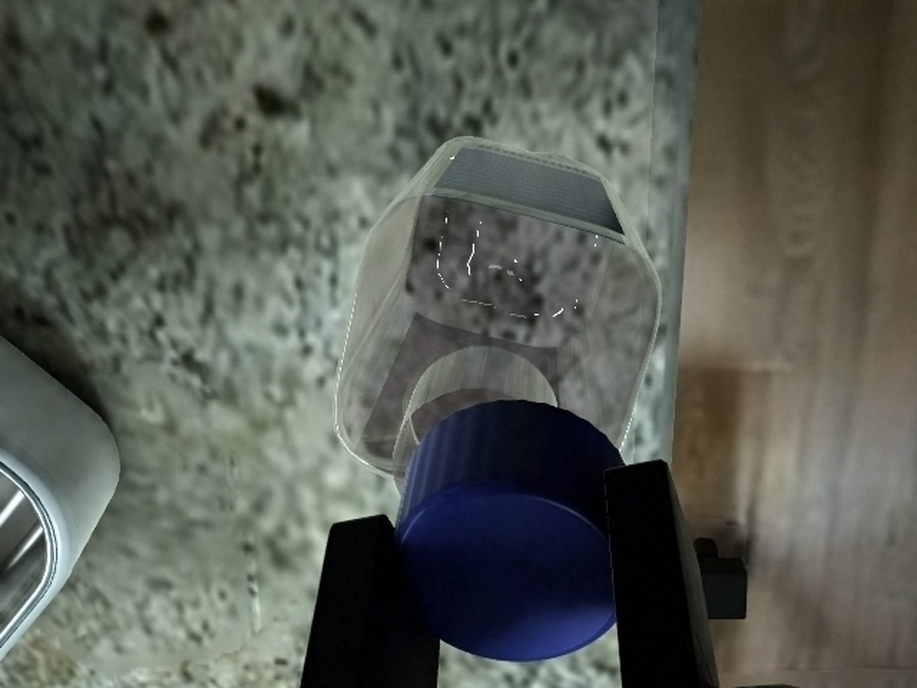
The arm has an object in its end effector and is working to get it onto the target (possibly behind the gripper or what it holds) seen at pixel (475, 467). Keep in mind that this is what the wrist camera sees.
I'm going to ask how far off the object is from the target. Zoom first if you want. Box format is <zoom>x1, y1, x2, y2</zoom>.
<zoom>260, 178, 770, 688</zoom>
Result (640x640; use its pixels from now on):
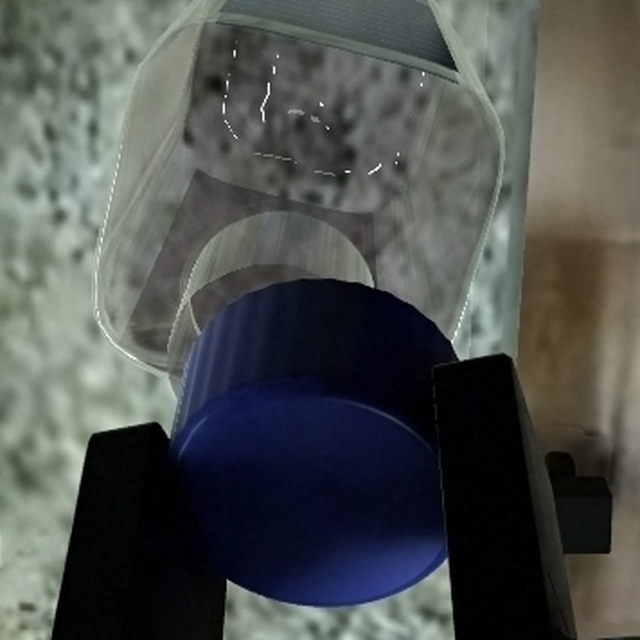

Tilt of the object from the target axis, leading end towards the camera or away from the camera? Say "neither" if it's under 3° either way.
Towards

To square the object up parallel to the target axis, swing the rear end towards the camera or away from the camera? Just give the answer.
Towards

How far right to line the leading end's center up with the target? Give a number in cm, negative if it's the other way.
-0.63

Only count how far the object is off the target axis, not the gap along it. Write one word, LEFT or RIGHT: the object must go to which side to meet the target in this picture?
LEFT

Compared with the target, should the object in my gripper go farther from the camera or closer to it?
It should go farther from the camera.

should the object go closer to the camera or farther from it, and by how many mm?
farther from the camera, 3.1 mm

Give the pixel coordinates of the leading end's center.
(323, 397)

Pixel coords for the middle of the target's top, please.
(271, 363)

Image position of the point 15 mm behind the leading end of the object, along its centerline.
(315, 493)

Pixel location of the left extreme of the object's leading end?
(182, 381)

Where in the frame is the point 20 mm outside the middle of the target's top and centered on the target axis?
(259, 444)

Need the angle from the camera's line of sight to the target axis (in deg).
25°

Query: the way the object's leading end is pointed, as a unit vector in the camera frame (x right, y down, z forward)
[0.10, -0.49, 0.86]

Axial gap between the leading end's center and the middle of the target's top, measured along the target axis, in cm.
1.38 cm

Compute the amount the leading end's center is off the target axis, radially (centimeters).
0.71 cm
